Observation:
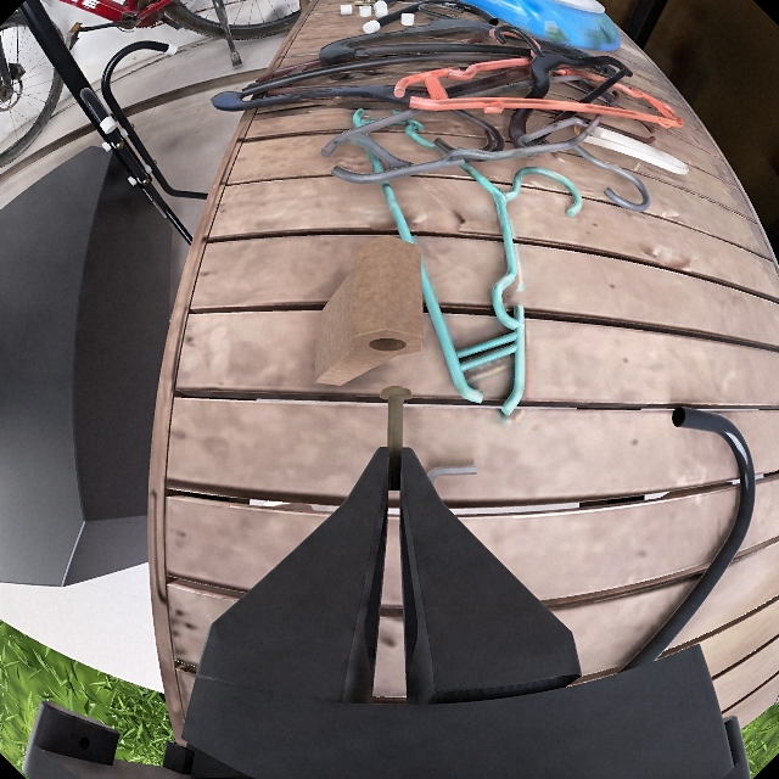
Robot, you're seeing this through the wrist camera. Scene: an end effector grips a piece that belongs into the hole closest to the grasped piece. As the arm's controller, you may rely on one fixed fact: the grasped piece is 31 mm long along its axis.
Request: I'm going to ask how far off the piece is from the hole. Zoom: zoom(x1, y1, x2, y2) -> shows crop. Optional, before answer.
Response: zoom(270, 300, 530, 560)
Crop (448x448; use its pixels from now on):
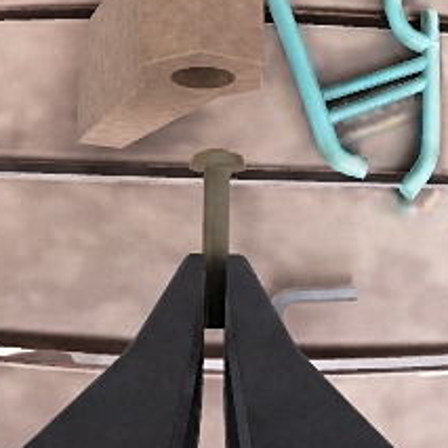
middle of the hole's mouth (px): [202, 78]
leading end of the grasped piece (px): [217, 151]
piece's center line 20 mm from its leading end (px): [215, 264]
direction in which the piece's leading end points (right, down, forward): [0.02, -0.98, 0.21]
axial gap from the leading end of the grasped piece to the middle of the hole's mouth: 15.0 mm
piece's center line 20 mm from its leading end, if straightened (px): [216, 264]
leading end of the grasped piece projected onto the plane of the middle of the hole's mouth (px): [217, 72]

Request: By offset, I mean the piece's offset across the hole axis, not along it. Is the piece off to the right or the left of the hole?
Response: It's off to the right.

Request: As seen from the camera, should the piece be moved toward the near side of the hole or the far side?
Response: far

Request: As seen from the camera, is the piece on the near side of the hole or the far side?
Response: near

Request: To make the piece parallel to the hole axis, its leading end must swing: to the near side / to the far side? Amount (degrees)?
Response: 1 deg to the far side

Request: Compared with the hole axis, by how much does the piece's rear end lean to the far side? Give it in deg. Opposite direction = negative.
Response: 1

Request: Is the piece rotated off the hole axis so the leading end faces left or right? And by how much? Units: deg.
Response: 1 deg right
